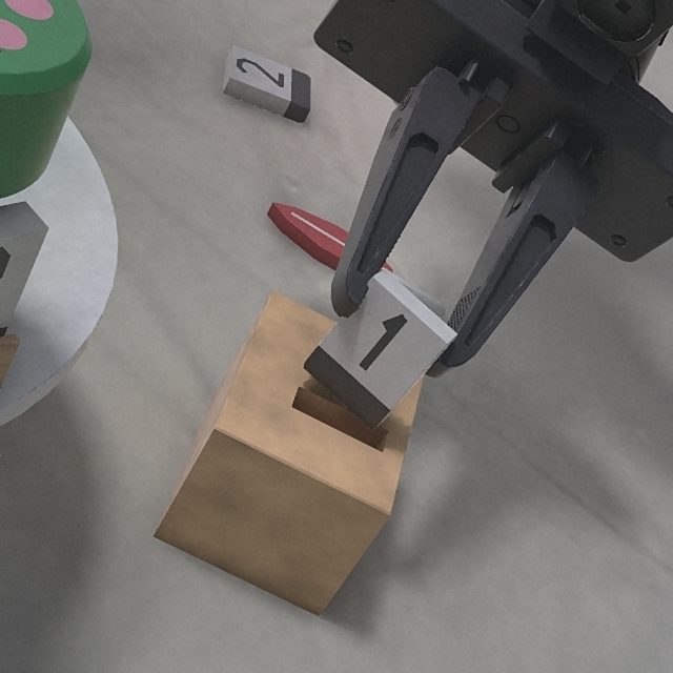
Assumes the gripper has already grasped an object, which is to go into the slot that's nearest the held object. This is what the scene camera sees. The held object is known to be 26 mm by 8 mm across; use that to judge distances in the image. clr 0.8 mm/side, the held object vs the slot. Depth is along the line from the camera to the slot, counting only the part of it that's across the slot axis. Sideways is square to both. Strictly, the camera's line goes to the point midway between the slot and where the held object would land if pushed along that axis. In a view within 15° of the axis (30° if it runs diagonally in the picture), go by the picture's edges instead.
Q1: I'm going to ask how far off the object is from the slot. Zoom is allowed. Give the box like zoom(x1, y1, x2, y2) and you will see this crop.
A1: zoom(240, 250, 450, 460)
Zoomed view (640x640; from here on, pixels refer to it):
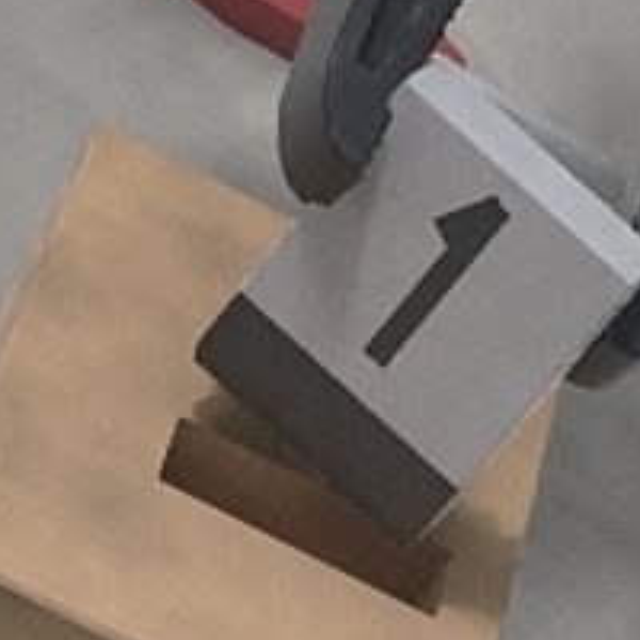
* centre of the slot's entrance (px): (306, 516)
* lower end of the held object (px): (310, 442)
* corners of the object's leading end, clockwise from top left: (185, 359), (221, 331), (433, 525), (401, 556)
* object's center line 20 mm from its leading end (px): (436, 289)
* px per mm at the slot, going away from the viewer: 7.0
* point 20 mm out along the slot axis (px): (405, 361)
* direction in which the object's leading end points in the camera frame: [-0.55, 0.68, 0.49]
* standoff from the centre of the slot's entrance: 3.9 mm
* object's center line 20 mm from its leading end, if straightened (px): (408, 285)
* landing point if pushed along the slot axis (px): (291, 472)
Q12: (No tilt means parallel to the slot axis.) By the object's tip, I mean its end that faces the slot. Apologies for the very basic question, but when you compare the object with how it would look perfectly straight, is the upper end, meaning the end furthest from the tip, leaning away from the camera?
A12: Yes
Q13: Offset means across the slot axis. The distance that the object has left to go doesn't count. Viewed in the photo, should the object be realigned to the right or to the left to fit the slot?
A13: Right
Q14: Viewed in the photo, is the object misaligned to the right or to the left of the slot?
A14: Left
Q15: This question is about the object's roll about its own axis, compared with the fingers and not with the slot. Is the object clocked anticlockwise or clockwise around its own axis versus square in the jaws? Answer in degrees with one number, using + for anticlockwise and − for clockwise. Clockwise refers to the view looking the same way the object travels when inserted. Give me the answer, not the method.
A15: -17
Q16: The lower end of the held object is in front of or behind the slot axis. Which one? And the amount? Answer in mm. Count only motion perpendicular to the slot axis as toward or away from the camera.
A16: 4.1 mm behind
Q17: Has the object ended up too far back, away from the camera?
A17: Yes
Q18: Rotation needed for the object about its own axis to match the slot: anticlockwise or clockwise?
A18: anticlockwise
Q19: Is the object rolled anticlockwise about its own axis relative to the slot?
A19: no
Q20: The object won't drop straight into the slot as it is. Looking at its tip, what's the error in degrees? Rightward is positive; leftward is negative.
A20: -6°
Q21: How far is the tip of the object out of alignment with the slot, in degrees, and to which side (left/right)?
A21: 6 degrees, left
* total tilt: 9°
